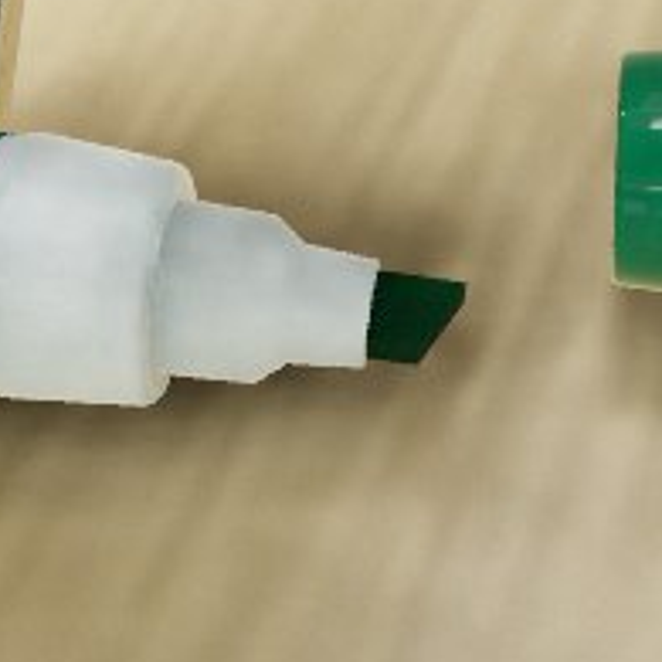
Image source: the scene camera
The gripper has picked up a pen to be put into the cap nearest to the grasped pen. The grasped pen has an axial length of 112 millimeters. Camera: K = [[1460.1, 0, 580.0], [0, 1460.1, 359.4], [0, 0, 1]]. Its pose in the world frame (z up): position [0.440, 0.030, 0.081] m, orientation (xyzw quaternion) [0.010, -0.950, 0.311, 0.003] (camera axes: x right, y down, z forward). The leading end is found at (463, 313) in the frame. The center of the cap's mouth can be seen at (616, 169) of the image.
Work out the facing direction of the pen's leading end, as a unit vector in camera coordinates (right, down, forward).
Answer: [0.99, 0.14, 0.09]
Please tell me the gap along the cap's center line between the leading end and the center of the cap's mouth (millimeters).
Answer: 9.9 mm
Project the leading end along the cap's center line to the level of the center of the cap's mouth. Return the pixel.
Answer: (610, 318)
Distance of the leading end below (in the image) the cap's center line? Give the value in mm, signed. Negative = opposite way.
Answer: 10.0
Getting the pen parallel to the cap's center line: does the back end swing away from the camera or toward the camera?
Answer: away
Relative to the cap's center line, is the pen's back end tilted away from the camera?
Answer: no
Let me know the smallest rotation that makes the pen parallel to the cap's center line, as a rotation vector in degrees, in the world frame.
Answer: [0, 8, 1]
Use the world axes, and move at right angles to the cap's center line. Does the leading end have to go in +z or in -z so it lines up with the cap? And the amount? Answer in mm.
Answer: +z, 5.5 mm
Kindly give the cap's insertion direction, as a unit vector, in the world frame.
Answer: [-1.00, 0.02, 0.00]
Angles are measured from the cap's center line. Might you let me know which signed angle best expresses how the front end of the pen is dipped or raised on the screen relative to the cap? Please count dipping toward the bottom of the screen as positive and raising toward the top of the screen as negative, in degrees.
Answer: +6°
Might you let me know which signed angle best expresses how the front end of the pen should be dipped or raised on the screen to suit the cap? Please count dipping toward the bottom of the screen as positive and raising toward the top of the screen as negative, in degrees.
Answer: -6°
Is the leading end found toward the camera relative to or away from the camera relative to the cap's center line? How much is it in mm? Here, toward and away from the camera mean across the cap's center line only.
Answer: Unclear from this view: probably between 14.0 mm toward and 5.0 mm away. A closer look or another angle would help.
